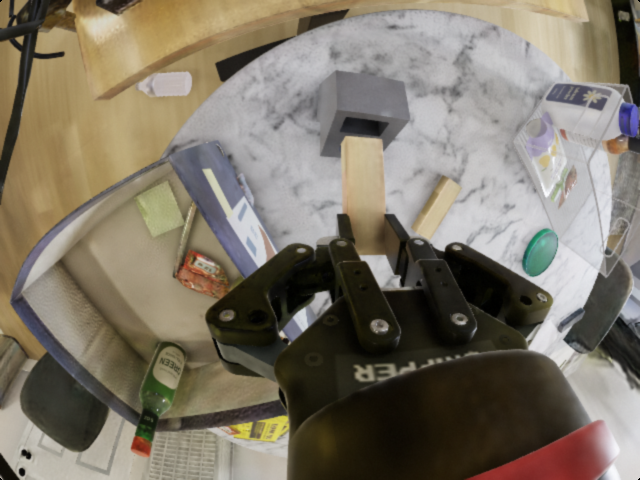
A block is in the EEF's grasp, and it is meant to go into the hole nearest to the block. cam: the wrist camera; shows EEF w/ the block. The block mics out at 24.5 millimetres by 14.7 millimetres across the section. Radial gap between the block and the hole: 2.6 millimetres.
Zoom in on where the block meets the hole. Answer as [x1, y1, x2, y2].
[260, 50, 500, 290]
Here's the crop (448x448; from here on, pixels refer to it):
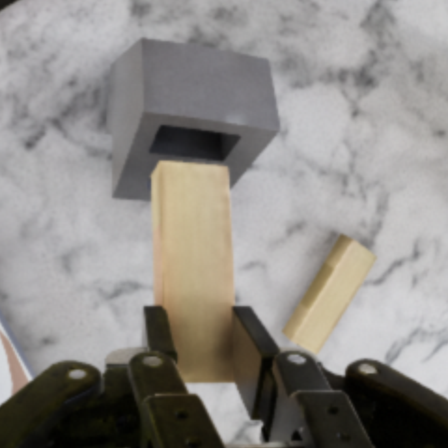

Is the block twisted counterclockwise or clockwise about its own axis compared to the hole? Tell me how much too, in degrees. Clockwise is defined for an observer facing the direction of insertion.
Counterclockwise, 1°

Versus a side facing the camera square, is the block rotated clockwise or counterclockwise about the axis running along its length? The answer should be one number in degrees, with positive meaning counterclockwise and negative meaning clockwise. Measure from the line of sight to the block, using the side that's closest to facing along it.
-17

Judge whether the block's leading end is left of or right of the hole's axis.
Left

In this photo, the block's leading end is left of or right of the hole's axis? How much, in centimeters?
Left, 0.25 cm

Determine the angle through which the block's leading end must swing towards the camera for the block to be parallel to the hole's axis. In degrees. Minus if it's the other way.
-7
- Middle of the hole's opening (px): (194,144)
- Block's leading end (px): (188,170)
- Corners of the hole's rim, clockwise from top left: (160,124), (242,135), (223,161), (147,153)
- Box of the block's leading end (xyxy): [150, 159, 228, 179]
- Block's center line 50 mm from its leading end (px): (193,310)
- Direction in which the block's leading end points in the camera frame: [-0.01, -1.00, 0.02]
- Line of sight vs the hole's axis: 59°
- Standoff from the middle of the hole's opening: 1.10 cm
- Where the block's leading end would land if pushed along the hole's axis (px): (187,144)
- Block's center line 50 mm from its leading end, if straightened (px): (194,307)
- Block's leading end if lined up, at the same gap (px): (195,170)
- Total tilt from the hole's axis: 7°
